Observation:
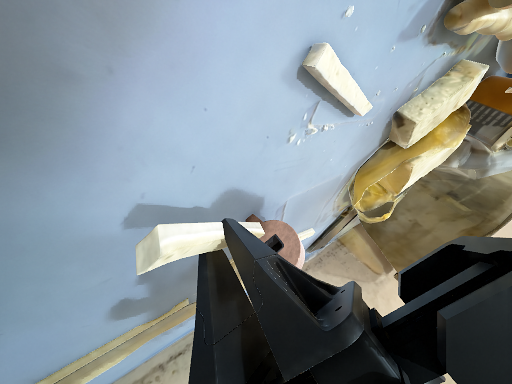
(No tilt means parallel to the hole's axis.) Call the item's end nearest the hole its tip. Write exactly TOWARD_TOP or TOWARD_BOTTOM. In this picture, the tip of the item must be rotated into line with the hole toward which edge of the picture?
TOWARD_BOTTOM
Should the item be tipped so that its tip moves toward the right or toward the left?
Its tip should move toward the left.
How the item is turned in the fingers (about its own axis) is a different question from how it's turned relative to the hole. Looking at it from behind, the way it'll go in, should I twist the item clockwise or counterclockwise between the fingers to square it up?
counterclockwise
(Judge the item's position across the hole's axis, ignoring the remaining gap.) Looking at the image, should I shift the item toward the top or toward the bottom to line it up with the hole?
Shift it toward the bottom of the image.
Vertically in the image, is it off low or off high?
High
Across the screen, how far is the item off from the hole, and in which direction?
5 mm to the left
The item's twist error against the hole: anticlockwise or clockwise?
The twist error is clockwise.
